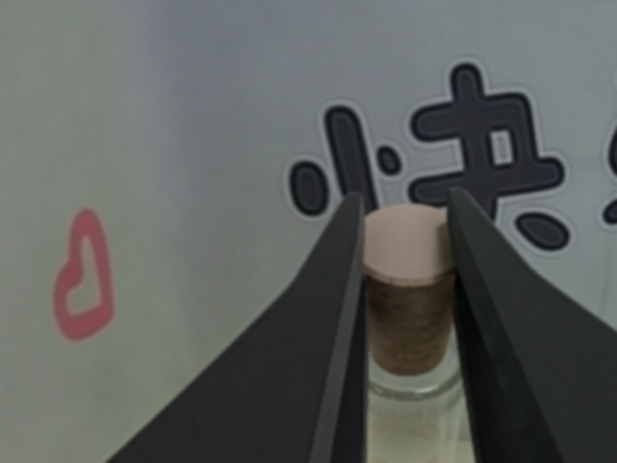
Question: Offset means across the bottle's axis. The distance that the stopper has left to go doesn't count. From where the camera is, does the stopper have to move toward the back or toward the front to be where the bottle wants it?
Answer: back

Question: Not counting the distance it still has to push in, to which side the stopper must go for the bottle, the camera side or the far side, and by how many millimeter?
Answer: To the far side, 1.6 mm.

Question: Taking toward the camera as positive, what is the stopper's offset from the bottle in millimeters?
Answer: 1.6 mm

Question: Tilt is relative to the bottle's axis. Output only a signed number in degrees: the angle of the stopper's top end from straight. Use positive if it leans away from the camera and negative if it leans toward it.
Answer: -2

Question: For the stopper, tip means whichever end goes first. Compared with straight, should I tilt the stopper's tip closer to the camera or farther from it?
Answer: Closer to the camera.

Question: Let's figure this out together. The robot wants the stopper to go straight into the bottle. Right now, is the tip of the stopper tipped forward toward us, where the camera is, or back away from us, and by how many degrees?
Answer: Back away from us, 2 degrees.
